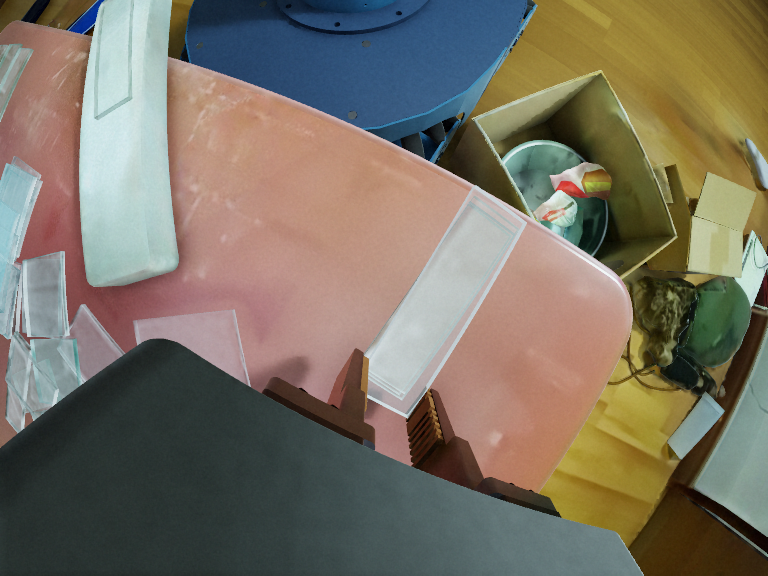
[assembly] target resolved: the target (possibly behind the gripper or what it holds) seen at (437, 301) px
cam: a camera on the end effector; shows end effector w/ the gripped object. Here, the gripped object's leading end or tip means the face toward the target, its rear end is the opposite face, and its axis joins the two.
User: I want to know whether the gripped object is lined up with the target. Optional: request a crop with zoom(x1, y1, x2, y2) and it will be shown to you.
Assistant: zoom(260, 90, 620, 450)
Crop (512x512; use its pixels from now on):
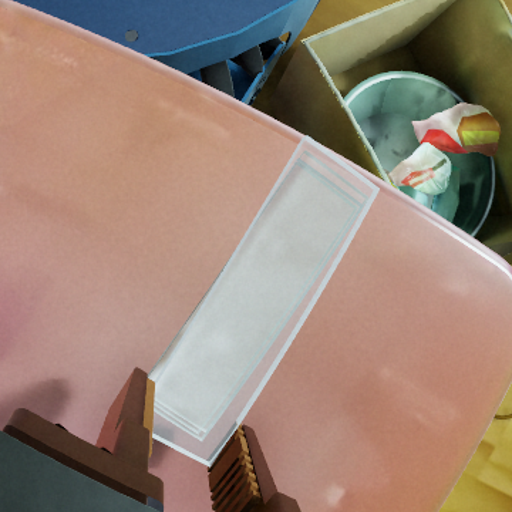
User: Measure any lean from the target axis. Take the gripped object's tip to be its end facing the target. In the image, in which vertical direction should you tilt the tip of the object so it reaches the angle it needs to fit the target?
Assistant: Down
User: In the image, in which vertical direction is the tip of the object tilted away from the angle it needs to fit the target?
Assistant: Up
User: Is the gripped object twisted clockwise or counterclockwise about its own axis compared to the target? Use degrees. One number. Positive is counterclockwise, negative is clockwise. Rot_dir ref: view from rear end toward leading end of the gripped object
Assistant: 3
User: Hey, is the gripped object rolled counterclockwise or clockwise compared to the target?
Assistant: Counterclockwise
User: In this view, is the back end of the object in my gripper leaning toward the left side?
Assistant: No
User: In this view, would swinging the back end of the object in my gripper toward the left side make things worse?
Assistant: No
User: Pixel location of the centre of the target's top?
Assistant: (252, 301)
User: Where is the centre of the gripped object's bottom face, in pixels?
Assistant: (257, 303)
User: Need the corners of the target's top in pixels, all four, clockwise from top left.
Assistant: (298, 155), (365, 205), (202, 443), (132, 398)
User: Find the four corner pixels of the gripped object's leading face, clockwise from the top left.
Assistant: (302, 137), (373, 189), (208, 461), (129, 420)
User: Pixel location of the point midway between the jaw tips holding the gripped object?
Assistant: (182, 420)
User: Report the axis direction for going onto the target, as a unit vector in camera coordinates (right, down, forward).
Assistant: [0.00, -0.04, 1.00]
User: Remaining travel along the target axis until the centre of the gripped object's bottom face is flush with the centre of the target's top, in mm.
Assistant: Unclear when looking along the axis: probably 0 to 16 mm. A side view would help.
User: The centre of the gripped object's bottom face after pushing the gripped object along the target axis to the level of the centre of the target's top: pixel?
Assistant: (251, 300)
